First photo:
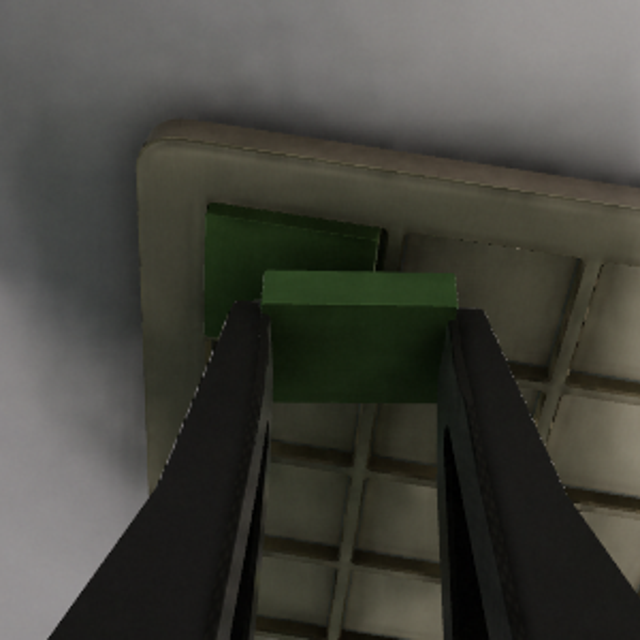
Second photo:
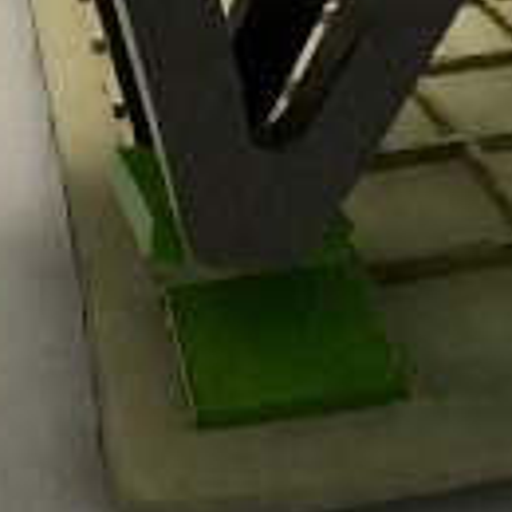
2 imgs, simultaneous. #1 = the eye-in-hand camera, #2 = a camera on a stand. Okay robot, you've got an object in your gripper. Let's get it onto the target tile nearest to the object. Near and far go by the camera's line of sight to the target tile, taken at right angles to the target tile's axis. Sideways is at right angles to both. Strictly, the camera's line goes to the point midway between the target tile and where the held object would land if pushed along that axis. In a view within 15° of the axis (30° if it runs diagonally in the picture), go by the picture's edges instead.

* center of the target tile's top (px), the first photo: [286, 291]
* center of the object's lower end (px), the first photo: [358, 324]
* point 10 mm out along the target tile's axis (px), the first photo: [272, 339]
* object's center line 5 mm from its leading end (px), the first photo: [357, 355]
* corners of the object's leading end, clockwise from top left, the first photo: [263, 268], [456, 272], [440, 372], [270, 370]
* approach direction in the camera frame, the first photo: [0.10, -0.56, 0.82]
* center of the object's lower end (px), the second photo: [222, 221]
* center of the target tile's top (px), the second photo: [278, 331]
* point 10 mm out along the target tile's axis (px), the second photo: [282, 263]
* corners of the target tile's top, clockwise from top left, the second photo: [163, 285], [348, 259], [406, 382], [194, 414]
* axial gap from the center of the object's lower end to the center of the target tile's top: 9.2 mm
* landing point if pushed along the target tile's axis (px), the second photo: [222, 282]
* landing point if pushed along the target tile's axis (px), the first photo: [366, 279]

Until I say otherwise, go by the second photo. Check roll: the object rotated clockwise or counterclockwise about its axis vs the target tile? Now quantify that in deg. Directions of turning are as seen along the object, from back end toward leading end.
counterclockwise, 3°

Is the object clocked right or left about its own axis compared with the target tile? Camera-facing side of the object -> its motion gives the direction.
right

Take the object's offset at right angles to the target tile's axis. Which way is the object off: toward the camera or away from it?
Away from the camera, 10.3 mm.

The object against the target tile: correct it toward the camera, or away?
toward the camera

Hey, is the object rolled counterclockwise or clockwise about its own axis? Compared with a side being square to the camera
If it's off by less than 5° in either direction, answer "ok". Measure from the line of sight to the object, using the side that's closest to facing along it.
counterclockwise

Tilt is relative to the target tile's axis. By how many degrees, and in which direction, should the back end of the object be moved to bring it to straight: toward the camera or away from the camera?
11°, toward the camera

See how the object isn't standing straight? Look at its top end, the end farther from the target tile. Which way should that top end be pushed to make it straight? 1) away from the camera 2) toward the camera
2

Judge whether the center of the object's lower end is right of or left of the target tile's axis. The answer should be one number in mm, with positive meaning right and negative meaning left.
-7.4

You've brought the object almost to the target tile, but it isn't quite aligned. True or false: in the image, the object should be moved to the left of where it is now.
False

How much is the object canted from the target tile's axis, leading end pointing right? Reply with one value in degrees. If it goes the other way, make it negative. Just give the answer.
-9

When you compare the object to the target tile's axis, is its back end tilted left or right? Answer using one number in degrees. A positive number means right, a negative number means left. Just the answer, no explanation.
9
